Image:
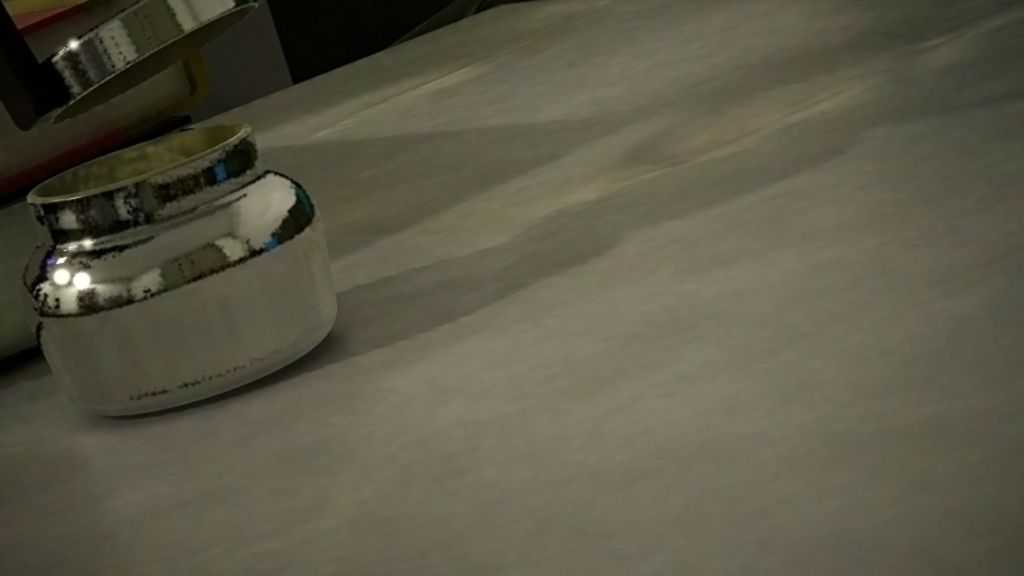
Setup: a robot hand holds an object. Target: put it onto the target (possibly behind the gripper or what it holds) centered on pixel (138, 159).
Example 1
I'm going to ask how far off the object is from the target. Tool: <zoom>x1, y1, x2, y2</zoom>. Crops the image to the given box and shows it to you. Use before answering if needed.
<zoom>0, 0, 490, 490</zoom>
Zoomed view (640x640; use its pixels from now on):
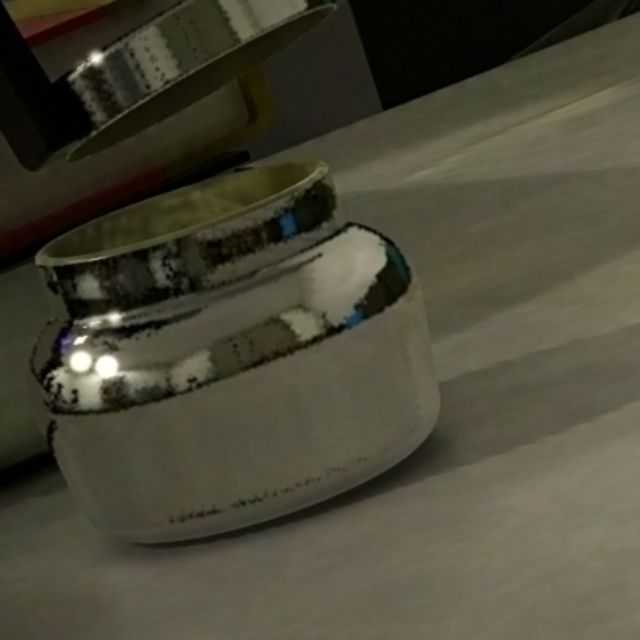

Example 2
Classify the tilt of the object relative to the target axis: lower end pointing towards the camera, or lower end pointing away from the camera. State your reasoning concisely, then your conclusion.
If it were straight, the object would be seen about 84° from end-on
It's seen about 95° from end-on
Its rear end leans 95 - 84 = 11° away from the camera, so its lower end points towards the camera
Final answer: towards

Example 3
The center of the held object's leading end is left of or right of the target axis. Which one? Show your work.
Lower end at [201, 83], target at [180, 208]
Gap along the axis ≈ 20.9 mm
Pushed straight on, it lands at [234, 181]
Its miss has a component of 59.2 px right
Scale that way ≈ 4.99 px/mm
Offset = 59.2 / 4.99 = 11.9 mm
Final answer: right

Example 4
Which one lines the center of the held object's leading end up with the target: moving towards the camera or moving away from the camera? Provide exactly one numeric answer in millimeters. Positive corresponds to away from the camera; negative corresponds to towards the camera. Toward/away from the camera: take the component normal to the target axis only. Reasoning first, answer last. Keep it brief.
Lower end at [201, 83], target at [180, 208]
Gap along the axis ≈ 20.9 mm
Pushed straight on, it lands at [234, 181]
Its miss has a component of 9.5 px away from the camera
Scale that way ≈ 0.68 px/mm
Offset = 9.5 / 0.68 = 14.0 mm
Final answer: -14.0

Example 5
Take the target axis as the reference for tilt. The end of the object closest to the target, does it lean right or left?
It leans right.
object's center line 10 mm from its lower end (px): [176, 40]
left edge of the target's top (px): [31, 256]
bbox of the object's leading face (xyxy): [65, 4, 337, 162]
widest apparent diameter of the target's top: 307 px
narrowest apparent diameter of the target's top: 42 px
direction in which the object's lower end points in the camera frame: [0.50, 0.86, 0.05]
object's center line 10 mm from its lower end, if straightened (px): [186, 36]
